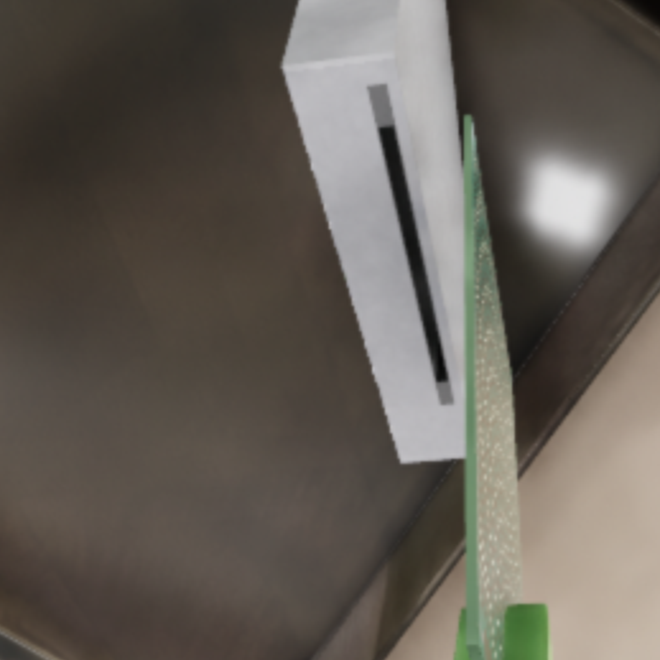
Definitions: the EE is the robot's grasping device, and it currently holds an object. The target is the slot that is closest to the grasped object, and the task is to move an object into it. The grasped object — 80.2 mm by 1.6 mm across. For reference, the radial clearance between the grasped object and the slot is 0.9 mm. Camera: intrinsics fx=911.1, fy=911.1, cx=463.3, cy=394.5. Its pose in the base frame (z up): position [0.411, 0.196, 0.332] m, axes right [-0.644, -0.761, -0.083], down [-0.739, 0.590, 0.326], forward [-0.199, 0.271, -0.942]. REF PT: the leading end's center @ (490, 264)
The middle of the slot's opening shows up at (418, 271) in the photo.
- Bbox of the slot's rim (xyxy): [378, 125, 448, 382]
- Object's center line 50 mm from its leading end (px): (496, 420)
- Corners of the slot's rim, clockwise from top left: (378, 127), (393, 125), (448, 381), (436, 382)
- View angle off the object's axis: 39°
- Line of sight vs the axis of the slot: 40°
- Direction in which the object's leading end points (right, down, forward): [0.00, -0.73, 0.68]
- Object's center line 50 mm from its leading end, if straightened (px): (495, 423)
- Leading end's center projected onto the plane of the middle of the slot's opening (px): (490, 250)

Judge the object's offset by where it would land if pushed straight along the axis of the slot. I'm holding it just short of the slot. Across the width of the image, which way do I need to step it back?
To the left.

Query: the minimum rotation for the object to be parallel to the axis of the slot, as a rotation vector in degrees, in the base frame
[-1, -1, 0]

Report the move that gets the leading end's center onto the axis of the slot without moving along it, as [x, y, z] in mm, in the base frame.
[7.3, 17.6, -1.7]

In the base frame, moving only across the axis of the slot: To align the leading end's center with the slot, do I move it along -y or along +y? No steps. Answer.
+y

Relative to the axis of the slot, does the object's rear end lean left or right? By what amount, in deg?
0°

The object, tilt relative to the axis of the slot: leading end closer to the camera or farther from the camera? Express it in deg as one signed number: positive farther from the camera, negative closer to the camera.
1

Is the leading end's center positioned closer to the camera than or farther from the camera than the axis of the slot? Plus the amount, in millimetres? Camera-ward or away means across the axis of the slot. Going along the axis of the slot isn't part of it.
Closer, 6.9 mm

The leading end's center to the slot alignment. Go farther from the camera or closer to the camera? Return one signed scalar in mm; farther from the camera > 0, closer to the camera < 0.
6.9
